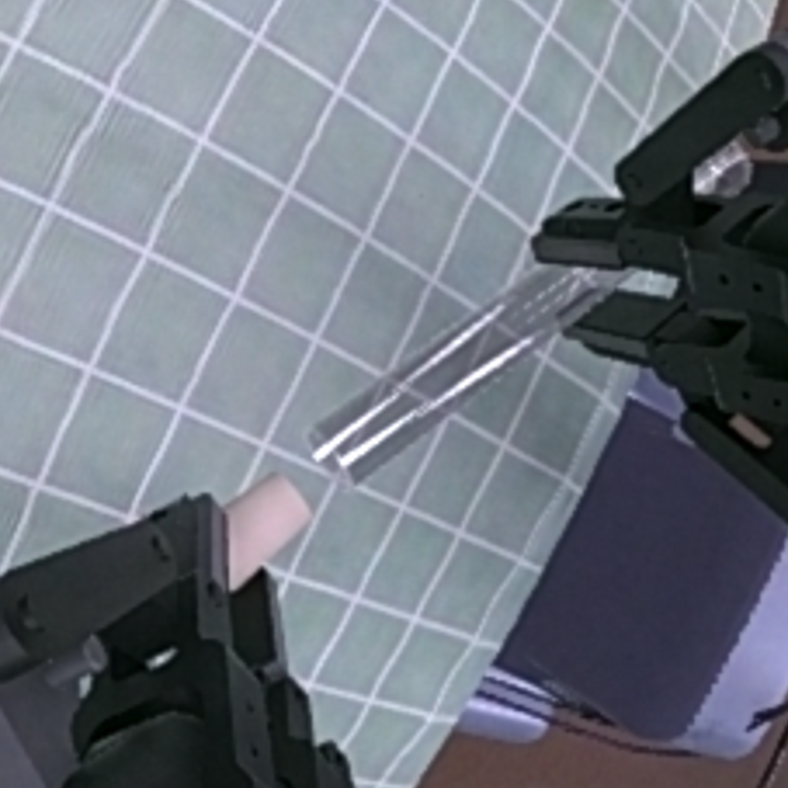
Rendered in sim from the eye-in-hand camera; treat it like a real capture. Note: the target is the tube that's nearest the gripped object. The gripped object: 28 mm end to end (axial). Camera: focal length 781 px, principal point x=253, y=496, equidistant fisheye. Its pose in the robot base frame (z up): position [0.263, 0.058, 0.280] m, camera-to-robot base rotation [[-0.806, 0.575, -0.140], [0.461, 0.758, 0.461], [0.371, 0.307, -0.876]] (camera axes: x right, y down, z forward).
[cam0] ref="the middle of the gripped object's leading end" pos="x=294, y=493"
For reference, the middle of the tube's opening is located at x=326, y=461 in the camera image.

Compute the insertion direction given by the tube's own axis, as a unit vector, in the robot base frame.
[-1.00, 0.00, -0.01]

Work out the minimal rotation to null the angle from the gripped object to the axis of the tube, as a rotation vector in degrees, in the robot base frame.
[0, -1, -4]

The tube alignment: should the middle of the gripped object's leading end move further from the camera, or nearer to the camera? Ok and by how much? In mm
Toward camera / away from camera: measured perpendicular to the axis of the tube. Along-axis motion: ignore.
Can't tell exactly from this view: probably between 3 mm nearer and 13 mm further. A closer look or another angle would help.

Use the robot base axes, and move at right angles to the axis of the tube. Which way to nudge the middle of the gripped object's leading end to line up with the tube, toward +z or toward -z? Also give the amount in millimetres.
1 mm -z

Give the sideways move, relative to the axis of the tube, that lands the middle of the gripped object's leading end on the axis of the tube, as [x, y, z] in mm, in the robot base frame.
[0.0, -1.5, -1.2]

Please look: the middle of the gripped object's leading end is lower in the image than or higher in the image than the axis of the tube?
lower

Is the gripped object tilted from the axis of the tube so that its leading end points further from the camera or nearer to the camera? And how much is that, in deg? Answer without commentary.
3° nearer
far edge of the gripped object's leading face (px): x=291, y=496
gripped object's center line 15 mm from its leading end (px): x=248, y=530
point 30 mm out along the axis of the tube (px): x=231, y=530
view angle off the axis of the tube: 75°
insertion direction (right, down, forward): [0.80, -0.58, 0.15]
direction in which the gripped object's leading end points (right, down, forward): [0.78, -0.62, 0.10]
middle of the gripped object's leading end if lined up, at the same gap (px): x=290, y=487
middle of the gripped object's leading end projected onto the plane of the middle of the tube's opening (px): x=331, y=467
